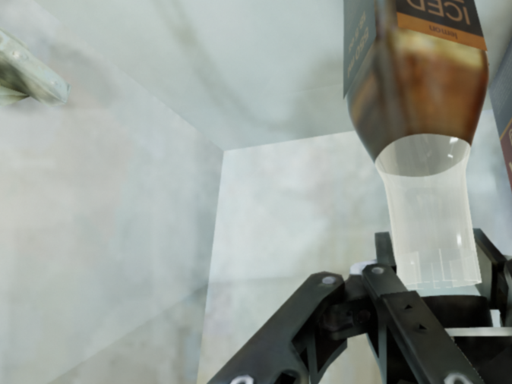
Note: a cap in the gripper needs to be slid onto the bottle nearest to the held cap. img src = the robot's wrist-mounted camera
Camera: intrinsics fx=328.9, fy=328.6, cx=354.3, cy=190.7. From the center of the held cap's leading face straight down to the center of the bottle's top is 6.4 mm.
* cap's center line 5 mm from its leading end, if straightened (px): [439, 313]
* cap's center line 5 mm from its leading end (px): [439, 313]
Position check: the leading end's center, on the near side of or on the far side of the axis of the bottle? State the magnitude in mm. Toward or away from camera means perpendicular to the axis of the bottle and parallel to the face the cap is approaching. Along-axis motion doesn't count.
Hard to tell from this view: probably between 5 mm to the near side and 16 mm to the far side. I'd look again from closer, or from another side.
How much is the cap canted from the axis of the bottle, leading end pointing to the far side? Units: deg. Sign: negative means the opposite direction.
+4
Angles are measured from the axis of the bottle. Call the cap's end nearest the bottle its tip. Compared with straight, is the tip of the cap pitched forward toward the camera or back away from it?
The tip is pitched back away from the camera.
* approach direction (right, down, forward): [-0.04, -0.93, 0.36]
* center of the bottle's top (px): [438, 285]
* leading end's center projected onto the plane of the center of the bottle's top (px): [436, 286]
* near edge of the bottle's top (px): [438, 281]
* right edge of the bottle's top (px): [482, 282]
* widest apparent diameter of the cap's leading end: 96 px
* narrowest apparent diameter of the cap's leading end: 11 px
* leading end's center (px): [438, 301]
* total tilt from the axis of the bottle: 4°
